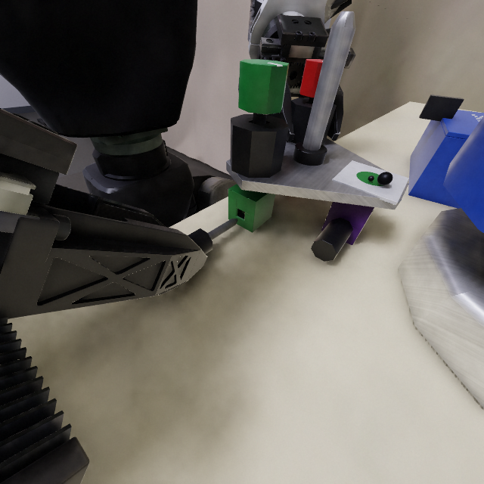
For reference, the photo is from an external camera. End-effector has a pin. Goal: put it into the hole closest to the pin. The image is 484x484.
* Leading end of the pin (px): x=237, y=219
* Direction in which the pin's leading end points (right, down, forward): [0.63, -0.46, 0.62]
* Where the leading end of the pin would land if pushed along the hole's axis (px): x=240, y=217
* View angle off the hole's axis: 51 degrees
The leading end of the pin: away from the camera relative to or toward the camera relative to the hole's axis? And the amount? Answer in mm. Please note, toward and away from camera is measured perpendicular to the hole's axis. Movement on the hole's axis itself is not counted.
Away, 2 mm
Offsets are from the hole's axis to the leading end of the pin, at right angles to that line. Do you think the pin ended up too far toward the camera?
No
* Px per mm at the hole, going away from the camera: 1.0
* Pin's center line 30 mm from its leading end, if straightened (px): x=204, y=243
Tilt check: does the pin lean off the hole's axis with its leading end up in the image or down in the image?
Down
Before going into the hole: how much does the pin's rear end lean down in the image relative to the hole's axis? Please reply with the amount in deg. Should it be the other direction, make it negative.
-3
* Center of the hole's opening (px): x=240, y=214
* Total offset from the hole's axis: 3 mm
